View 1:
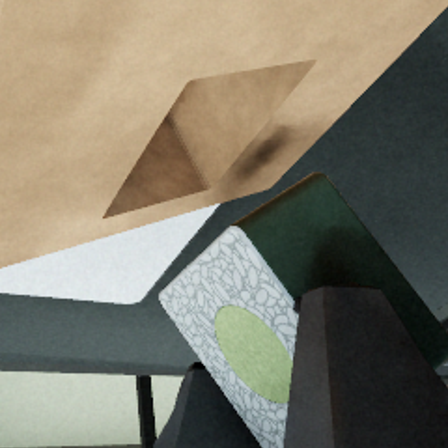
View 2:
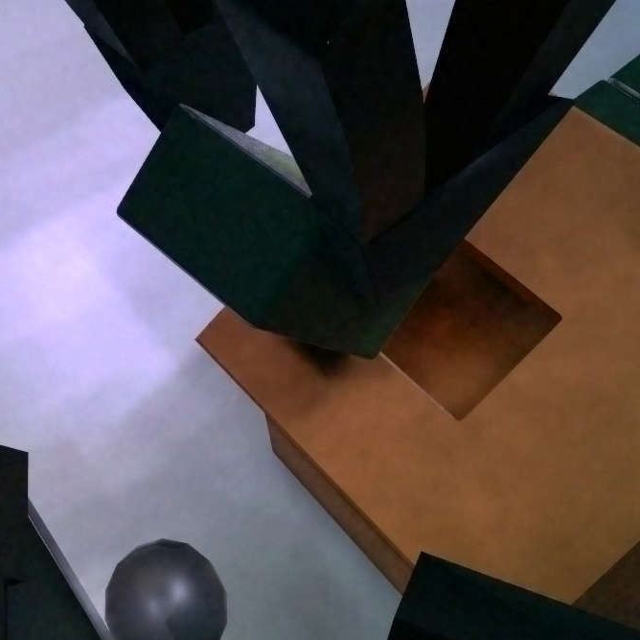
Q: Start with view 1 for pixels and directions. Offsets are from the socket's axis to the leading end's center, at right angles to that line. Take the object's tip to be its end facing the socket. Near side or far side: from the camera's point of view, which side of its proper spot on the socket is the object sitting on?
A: Far side
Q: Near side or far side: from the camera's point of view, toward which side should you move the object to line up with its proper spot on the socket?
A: Near side
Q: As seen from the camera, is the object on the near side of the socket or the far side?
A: far
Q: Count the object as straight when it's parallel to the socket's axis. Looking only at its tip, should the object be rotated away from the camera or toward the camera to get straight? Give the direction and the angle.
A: Away from the camera, 9°
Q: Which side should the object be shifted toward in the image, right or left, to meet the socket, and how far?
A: Right, 3 mm
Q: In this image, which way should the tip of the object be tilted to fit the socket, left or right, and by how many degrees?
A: Right, 8 degrees
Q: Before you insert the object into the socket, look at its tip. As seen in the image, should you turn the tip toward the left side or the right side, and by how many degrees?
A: The right side, 8 degrees
